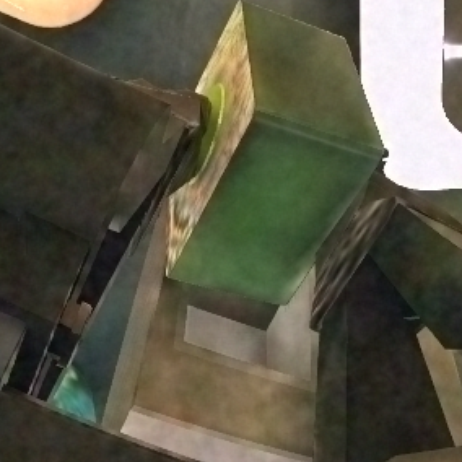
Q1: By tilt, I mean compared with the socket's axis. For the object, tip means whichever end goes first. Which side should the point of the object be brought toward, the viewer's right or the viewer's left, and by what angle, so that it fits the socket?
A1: The viewer's right, 3.6°
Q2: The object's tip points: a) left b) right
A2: a
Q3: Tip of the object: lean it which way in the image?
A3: Right
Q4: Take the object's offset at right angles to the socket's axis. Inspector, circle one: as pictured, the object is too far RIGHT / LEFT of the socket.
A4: Left
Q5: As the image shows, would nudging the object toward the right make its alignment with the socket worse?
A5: No
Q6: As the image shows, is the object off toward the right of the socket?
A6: No
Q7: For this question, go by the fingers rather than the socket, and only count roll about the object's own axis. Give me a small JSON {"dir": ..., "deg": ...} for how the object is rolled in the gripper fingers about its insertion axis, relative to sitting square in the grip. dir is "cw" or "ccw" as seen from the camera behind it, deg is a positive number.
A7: {"dir": "ccw", "deg": 12.2}
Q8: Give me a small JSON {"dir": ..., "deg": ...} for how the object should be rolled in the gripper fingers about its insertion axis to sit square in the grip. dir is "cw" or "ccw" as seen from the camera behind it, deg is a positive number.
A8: {"dir": "cw", "deg": 12.2}
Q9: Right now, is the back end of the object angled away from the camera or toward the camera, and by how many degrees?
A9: Toward the camera, 6.1 degrees
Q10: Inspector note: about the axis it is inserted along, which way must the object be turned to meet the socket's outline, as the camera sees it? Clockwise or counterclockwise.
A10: clockwise
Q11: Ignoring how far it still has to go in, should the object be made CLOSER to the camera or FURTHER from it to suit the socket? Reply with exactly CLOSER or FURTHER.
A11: CLOSER
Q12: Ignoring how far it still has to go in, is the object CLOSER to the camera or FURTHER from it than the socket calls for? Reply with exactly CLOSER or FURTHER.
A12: FURTHER
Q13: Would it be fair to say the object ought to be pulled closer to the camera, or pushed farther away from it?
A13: pulled
